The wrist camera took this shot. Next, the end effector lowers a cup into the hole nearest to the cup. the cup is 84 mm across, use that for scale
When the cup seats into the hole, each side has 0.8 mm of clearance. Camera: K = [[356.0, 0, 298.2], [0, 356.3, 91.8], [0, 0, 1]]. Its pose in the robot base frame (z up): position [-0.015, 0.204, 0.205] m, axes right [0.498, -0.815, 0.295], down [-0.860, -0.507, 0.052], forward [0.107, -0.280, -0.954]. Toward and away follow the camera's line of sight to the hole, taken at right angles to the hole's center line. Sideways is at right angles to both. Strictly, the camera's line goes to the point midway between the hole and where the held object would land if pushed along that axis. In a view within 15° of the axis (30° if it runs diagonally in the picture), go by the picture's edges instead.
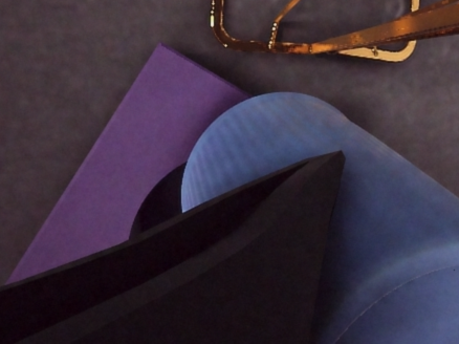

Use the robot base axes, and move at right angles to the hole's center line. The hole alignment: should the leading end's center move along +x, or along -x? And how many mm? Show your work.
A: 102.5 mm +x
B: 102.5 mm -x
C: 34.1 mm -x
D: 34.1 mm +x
Move right ≈ -30.4 mm, along [0.82, -0.57, 0.00]
Move to the far side ≈ 16.1 mm, along [-0.57, -0.82, 0.00]
x: -30.4 × 0.82 + 16.1 × -0.57 = -34.1 mm
Answer: C

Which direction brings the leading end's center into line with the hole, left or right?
left

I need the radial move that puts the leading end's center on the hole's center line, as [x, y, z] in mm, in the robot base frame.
[-34.1, 4.2, 0.0]

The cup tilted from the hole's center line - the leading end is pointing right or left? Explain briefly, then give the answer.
Leading end at (282, 187)
50 mm back along its center line: (318, 241)
If it were straight, that would be at (323, 238)
The difference has a component of 5.9 px left
At about 3.31 px/mm, that's 5.9 / 3.31 = 1.8 mm
Its tail end leans asin(1.8 / 50) = 2° that way, so its leading end points right
Answer: right

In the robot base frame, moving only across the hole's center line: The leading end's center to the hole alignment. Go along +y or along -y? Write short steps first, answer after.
Move right ≈ -30.4 mm, along [0.82, -0.57, 0.00]
Move to the far side ≈ 16.1 mm, along [-0.57, -0.82, 0.00]
y: -30.4 × -0.57 + 16.1 × -0.82 = 4.1 mm
Answer: +y

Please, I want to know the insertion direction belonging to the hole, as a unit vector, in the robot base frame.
[0.00, 0.00, -1.00]

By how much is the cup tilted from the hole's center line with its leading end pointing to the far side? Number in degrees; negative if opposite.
0

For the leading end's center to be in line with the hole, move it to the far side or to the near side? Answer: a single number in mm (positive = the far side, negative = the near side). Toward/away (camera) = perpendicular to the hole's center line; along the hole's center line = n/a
16.1

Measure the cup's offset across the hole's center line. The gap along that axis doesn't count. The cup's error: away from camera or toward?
Toward the camera.

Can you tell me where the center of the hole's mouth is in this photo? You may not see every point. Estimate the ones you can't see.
(230, 242)

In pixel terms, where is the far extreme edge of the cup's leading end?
(318, 266)

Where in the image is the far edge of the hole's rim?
(267, 317)

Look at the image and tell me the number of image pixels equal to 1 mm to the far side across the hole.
2.1

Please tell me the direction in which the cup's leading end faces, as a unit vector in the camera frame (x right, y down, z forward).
[-0.26, -0.07, 0.96]

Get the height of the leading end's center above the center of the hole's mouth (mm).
11.6

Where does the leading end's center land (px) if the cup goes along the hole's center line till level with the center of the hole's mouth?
(276, 179)
